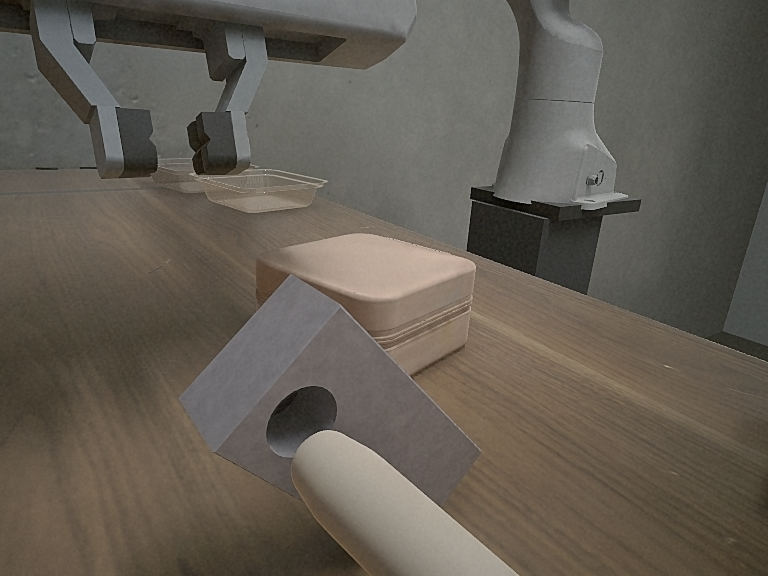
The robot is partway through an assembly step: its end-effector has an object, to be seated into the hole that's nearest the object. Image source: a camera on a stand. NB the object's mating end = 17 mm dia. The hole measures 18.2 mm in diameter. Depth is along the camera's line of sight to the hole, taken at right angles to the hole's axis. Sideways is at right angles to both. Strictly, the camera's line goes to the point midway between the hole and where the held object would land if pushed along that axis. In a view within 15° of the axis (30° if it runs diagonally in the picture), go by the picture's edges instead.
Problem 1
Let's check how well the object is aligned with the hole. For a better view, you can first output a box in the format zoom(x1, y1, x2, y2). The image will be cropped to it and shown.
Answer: zoom(200, 256, 520, 576)
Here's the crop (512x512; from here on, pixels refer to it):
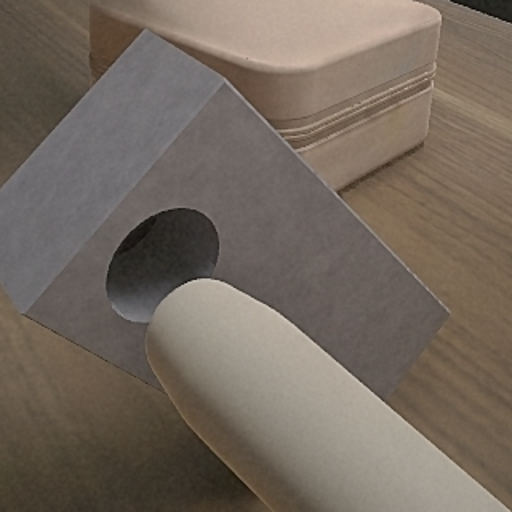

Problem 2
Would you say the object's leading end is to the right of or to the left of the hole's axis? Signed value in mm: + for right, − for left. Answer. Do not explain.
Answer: -3.1

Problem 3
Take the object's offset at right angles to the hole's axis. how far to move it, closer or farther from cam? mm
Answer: closer, 2.3 mm

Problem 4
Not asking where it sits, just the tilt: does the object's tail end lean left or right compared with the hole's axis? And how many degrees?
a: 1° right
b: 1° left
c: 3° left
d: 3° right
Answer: d

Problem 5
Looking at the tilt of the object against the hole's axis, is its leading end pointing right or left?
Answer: Left

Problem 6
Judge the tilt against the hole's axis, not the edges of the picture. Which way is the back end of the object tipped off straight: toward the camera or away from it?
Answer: The back end is tipped toward the camera.

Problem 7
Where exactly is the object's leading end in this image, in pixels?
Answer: (184, 320)

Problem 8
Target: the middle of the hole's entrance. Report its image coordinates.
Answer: (165, 265)

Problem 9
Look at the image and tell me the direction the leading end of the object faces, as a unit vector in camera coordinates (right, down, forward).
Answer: [-0.59, -0.20, 0.78]

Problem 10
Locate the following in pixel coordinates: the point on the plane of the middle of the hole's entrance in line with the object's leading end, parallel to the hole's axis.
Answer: (156, 289)
